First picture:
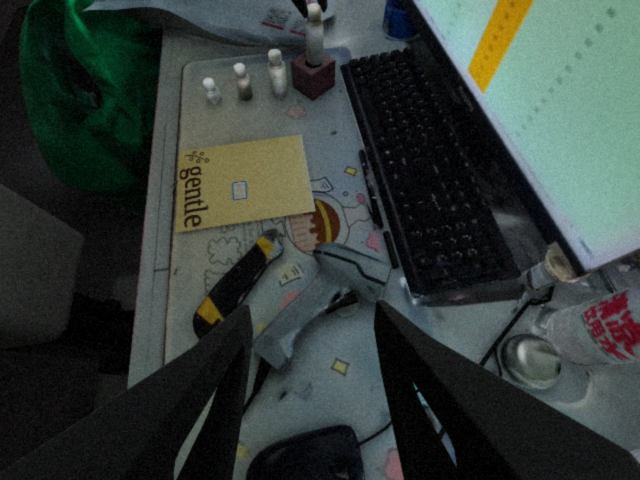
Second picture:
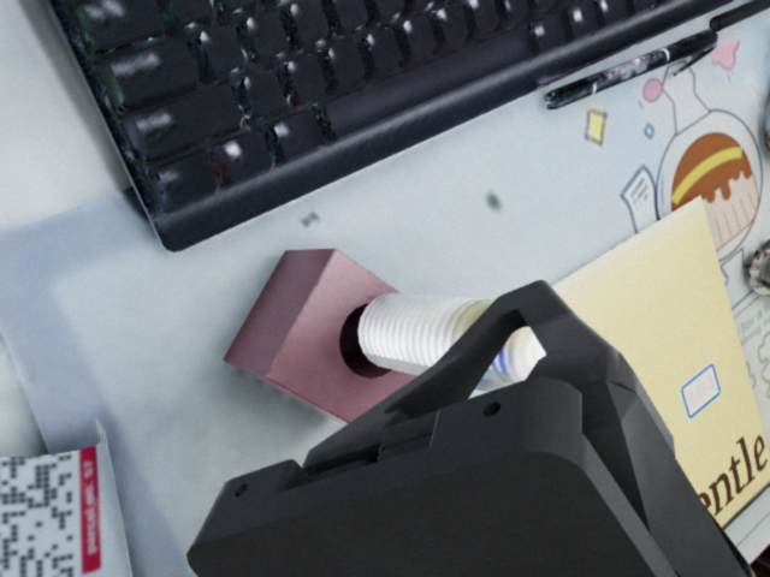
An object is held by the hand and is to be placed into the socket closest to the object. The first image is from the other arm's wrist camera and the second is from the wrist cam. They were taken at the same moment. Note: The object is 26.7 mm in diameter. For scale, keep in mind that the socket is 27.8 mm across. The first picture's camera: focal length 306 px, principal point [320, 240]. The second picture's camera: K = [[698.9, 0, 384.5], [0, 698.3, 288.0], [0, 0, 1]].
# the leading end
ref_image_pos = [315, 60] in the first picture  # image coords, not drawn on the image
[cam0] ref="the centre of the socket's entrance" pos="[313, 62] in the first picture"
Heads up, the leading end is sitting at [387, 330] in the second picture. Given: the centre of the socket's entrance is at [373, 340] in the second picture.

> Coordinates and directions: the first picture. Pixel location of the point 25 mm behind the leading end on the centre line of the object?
[314, 45]

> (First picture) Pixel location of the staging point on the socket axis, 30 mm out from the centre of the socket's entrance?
[312, 44]

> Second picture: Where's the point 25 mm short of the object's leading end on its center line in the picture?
[426, 336]

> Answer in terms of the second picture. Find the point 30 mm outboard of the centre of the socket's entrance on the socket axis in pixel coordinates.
[417, 349]

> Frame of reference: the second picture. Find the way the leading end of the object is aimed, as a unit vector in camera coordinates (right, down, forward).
[-0.51, -0.02, 0.86]

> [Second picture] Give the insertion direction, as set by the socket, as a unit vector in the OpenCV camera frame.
[-0.50, -0.03, 0.87]

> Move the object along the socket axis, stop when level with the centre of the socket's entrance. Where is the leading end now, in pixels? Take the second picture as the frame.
[380, 329]

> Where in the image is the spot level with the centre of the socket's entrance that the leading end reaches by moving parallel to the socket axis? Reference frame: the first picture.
[315, 64]

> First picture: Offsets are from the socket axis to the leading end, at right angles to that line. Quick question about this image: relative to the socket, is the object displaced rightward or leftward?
It's displaced rightward.

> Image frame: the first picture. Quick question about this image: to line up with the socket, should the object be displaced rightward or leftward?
It should be displaced leftward.

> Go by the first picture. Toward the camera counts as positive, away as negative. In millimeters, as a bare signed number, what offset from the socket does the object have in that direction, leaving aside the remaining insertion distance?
3.8

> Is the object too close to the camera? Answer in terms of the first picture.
Yes.

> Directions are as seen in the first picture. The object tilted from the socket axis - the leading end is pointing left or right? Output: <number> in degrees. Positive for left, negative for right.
0
